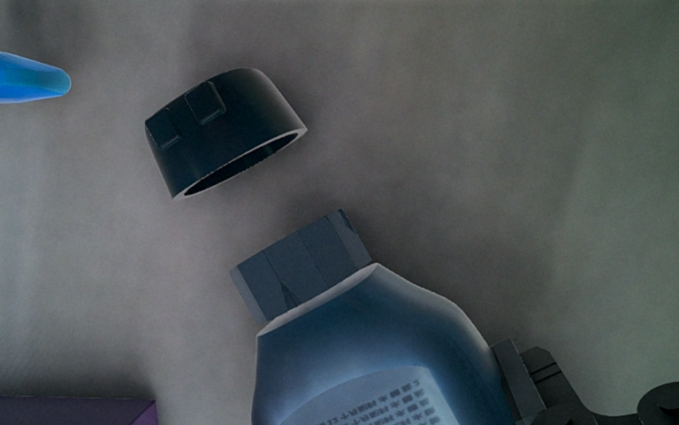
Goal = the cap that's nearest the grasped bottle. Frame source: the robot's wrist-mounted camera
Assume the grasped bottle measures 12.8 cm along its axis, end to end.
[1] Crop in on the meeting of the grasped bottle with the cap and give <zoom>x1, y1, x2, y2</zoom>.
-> <zoom>80, 35, 470, 425</zoom>
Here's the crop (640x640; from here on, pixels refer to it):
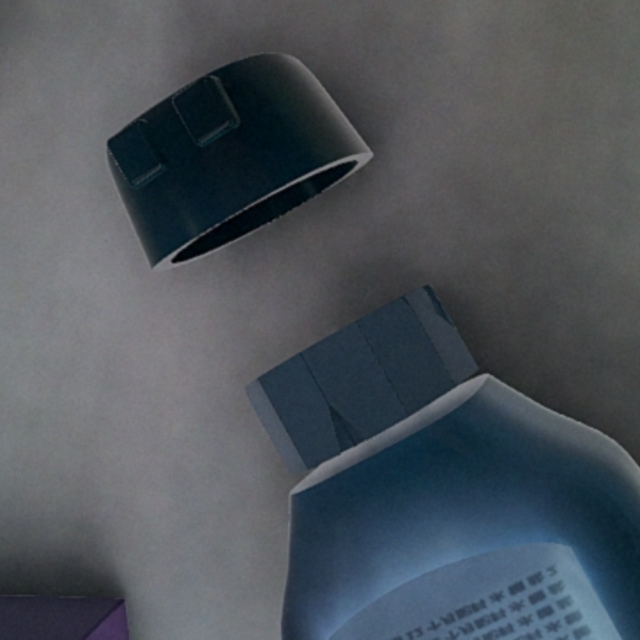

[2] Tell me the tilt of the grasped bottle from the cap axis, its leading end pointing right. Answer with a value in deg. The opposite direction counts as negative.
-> +1

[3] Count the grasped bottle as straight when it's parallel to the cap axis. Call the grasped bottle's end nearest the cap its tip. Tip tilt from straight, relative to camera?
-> 7° away from the camera.

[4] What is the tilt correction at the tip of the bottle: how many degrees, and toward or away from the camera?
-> 7° toward the camera

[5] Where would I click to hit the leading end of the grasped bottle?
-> (339, 333)

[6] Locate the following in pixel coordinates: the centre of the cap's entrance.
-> (266, 212)

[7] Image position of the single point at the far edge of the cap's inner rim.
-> (271, 221)

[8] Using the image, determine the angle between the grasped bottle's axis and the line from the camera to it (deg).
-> 88

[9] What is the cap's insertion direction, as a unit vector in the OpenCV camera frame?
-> [-0.48, -0.87, -0.08]

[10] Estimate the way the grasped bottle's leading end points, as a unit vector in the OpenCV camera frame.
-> [-0.49, -0.87, 0.04]

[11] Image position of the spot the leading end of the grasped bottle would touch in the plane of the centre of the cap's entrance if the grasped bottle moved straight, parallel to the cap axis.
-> (268, 209)

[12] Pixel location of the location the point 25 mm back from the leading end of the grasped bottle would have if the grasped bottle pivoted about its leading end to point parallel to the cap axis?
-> (412, 463)
